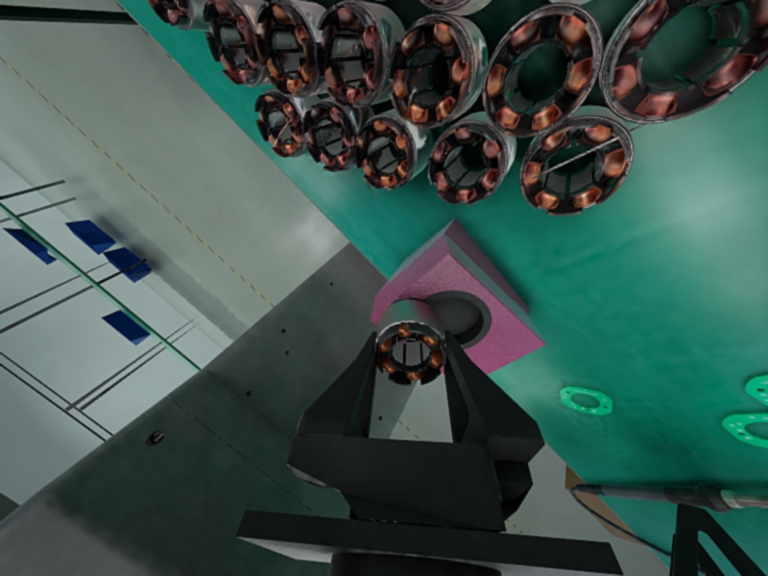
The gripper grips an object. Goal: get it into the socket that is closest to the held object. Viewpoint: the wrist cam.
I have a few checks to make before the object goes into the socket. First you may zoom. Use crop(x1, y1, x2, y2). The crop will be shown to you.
crop(270, 230, 510, 470)
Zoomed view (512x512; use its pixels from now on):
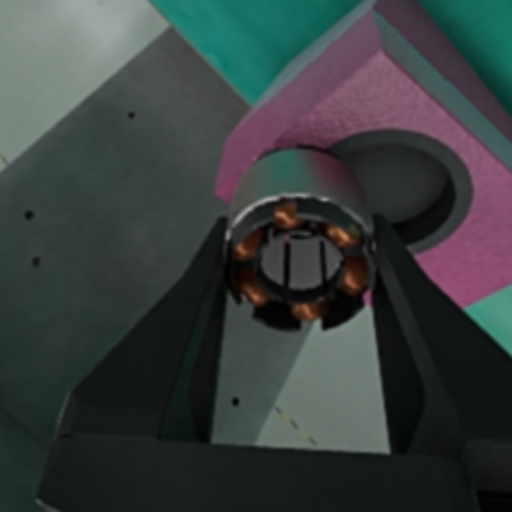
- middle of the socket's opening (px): x=383, y=199
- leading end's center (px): x=299, y=197
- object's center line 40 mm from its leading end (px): x=299, y=274
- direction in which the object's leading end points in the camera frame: [0.10, -0.40, 0.91]
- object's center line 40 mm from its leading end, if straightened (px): x=296, y=291
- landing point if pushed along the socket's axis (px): x=299, y=185
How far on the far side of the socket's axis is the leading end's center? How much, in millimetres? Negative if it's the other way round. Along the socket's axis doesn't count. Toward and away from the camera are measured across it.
-9
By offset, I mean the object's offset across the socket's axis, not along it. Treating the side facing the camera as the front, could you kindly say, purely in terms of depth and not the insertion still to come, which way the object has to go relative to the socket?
Toward the back
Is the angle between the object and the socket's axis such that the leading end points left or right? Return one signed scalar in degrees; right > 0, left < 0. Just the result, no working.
-1.9
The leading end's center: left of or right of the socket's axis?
left
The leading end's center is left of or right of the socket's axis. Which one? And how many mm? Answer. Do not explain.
left, 29 mm
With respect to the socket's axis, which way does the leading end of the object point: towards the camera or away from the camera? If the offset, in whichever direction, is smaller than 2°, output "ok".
away
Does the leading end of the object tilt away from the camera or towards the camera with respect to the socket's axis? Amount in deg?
away, 8.9°
